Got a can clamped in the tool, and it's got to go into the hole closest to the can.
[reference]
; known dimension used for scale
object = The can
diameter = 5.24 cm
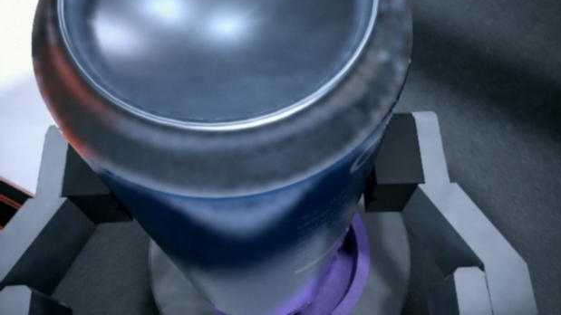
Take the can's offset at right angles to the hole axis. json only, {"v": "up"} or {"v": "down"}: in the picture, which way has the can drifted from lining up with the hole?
{"v": "down"}
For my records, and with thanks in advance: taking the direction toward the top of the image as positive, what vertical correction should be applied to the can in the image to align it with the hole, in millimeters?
+1.6 mm
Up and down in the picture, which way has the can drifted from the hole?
Down
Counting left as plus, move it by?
-8.6 mm
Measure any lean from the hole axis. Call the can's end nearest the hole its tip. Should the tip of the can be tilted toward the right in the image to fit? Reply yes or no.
no
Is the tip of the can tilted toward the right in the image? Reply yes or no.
yes
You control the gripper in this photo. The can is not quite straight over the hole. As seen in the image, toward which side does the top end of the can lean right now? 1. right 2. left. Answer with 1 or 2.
2
